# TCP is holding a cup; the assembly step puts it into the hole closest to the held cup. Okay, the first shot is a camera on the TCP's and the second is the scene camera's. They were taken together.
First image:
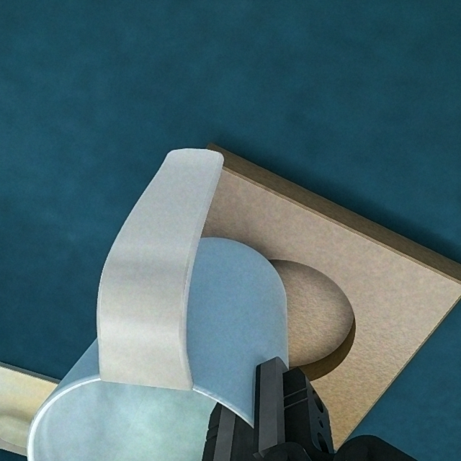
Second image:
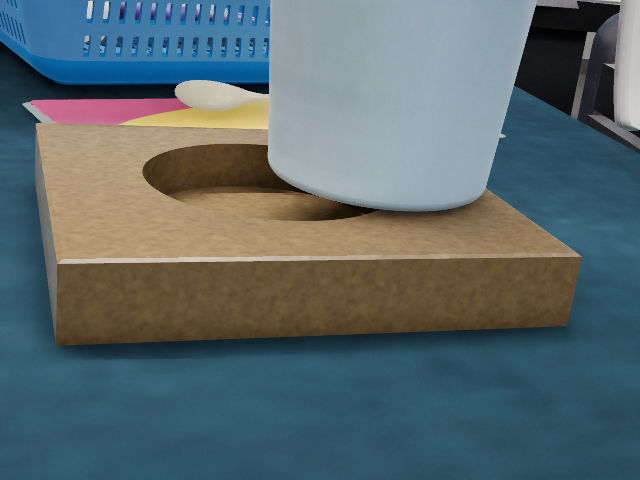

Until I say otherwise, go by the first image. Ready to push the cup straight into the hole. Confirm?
Not yet. Shift the cup 30.1 mm right and 8.9 mm away from the camera. Then push it straight in.
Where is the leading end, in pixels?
(218, 296)
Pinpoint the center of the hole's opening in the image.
(278, 325)
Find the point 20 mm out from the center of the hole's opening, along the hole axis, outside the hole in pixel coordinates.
(274, 352)
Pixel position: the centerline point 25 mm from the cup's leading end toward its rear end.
(207, 328)
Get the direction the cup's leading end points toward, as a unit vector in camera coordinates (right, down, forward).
[0.16, -0.41, 0.90]
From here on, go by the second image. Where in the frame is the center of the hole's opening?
(269, 178)
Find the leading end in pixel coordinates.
(375, 176)
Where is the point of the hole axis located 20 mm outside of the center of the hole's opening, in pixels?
(276, 108)
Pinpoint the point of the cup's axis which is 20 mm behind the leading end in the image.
(385, 109)
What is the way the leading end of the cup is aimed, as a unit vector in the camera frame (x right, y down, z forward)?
[-0.12, 0.93, 0.35]
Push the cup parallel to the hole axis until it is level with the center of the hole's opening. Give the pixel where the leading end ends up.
(375, 180)
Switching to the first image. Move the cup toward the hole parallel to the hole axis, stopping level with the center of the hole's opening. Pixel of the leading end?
(219, 295)
